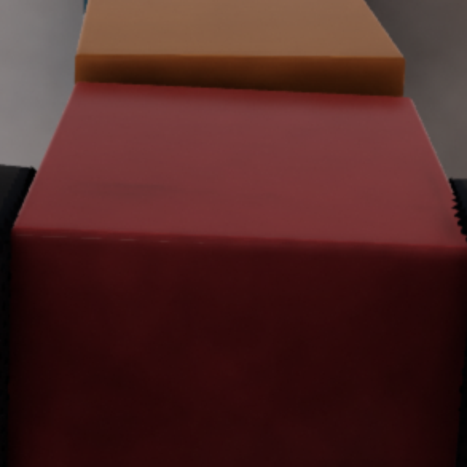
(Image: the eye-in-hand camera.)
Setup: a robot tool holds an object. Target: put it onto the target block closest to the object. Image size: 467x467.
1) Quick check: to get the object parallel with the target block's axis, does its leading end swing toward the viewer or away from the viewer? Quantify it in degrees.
0°
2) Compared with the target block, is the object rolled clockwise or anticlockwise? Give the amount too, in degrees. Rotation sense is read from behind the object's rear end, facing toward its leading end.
1° clockwise
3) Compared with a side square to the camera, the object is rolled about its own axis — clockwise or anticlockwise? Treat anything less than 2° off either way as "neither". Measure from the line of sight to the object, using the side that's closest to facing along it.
clockwise
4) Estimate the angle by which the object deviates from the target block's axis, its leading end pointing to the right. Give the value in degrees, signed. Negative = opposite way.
+4
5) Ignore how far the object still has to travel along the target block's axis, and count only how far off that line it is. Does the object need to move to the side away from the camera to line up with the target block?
No
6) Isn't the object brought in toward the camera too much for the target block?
No
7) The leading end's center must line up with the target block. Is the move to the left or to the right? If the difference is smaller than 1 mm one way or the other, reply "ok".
ok
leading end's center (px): (236,245)
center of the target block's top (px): (236,212)
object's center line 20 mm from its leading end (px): (235,332)
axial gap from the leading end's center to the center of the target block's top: 2.8 mm
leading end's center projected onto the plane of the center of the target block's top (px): (234,235)
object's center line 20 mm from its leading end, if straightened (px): (247,332)
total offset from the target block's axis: 3.1 mm
